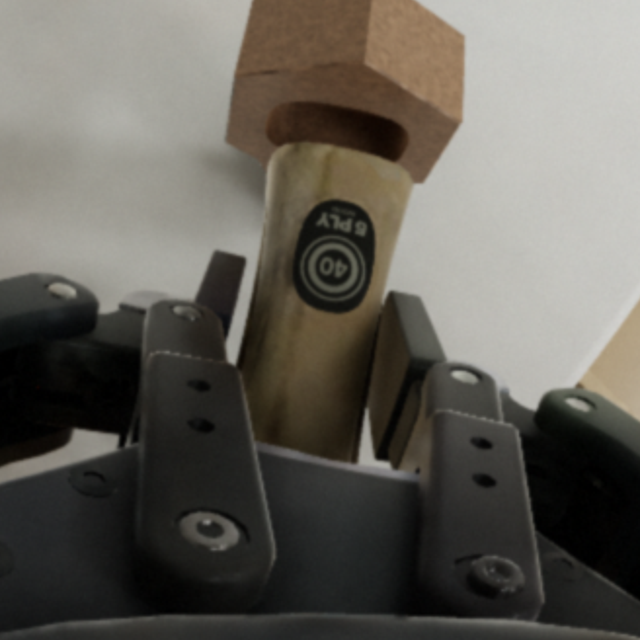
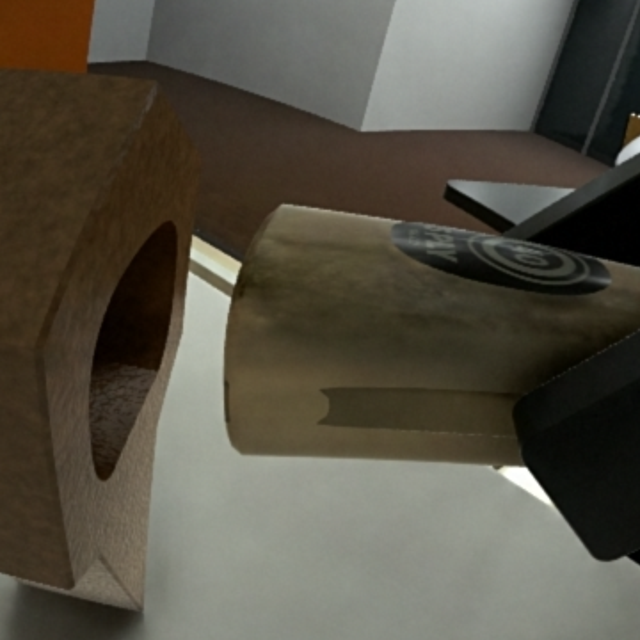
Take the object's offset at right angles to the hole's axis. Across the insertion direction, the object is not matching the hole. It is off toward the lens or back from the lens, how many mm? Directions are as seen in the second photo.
Toward the lens, 1.0 mm.
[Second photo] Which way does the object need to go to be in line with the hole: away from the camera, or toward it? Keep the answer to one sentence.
It needs to go away from the camera.
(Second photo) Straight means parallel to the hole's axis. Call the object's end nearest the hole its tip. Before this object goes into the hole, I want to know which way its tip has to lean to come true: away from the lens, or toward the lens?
Toward the lens
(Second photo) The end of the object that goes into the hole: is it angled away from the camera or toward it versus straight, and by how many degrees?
Away from the camera, 7°
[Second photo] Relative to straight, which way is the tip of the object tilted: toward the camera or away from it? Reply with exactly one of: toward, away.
away
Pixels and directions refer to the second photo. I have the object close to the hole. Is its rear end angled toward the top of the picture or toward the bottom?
Top
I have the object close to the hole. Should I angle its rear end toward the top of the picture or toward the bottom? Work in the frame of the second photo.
Bottom
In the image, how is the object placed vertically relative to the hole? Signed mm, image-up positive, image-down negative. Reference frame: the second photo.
+5.2 mm
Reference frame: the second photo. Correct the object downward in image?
Yes
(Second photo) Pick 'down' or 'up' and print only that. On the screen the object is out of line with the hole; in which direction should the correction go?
down
